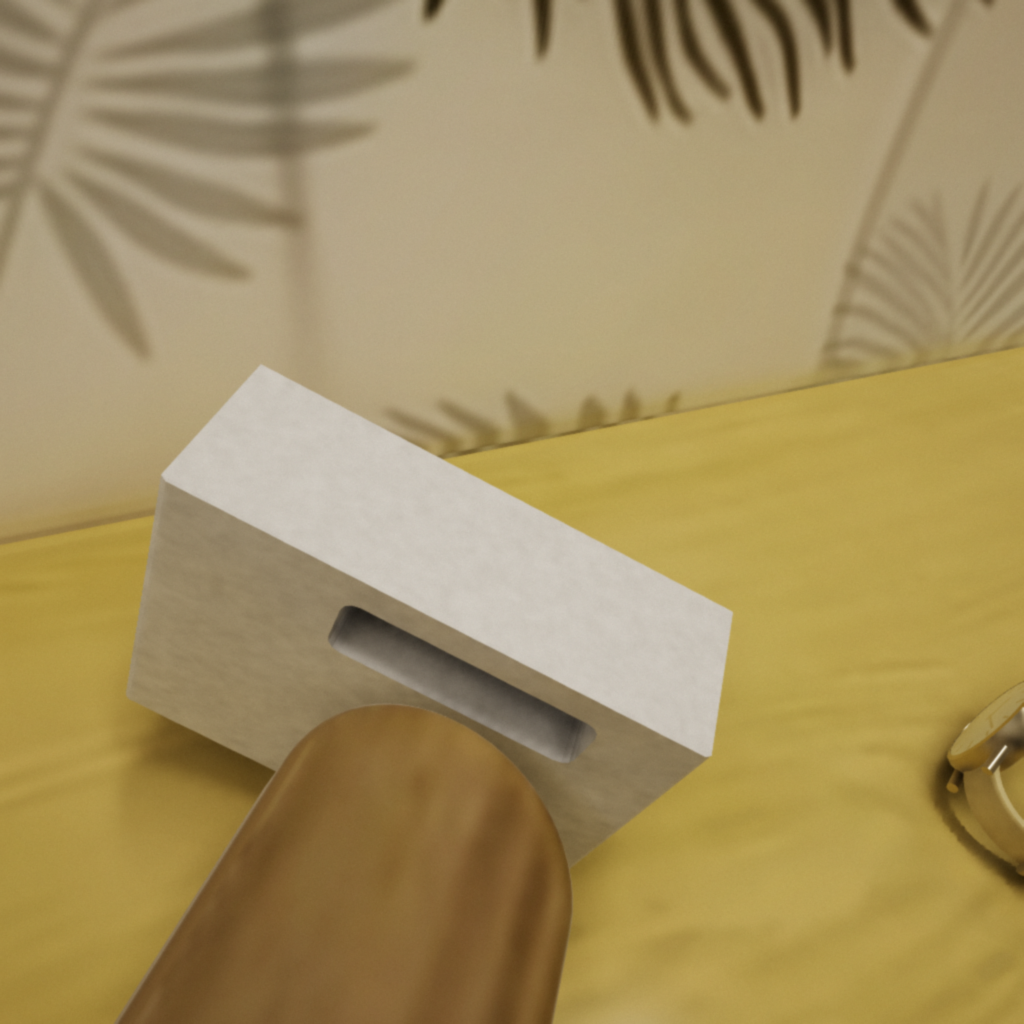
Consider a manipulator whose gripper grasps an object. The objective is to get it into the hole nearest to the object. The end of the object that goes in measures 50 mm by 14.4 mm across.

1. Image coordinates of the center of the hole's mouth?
[460, 687]

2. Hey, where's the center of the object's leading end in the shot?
[460, 750]

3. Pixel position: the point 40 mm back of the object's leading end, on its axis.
[380, 951]

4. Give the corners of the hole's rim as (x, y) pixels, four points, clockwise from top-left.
[344, 600], [603, 731], [567, 767], [324, 644]

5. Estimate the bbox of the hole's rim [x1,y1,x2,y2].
[324, 600, 603, 767]

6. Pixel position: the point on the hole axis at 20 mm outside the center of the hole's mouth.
[421, 782]

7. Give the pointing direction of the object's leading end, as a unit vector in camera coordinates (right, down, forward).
[0.22, -0.45, 0.86]

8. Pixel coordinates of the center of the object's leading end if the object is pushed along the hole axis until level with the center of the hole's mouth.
[478, 702]

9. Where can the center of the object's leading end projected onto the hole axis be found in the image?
[441, 734]

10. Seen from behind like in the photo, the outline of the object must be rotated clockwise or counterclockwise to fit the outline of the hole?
counterclockwise

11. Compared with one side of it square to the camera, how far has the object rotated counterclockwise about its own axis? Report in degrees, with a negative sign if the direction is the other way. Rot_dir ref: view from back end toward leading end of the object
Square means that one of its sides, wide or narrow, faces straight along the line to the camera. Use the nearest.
-15

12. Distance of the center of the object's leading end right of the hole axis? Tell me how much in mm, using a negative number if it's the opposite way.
4.1

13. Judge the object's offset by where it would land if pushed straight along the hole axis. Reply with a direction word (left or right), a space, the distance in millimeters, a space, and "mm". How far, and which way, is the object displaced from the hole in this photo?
right 4.1 mm

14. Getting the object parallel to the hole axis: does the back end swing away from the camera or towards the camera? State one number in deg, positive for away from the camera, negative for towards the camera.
14

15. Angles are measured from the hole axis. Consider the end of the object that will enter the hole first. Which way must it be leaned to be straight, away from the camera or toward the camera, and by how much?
Toward the camera, 14°

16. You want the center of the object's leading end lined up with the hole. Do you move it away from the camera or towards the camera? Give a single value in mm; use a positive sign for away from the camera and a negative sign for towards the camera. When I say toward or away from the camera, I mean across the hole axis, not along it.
-2.4

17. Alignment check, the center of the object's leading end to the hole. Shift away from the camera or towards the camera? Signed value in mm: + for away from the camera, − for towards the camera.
-2.4
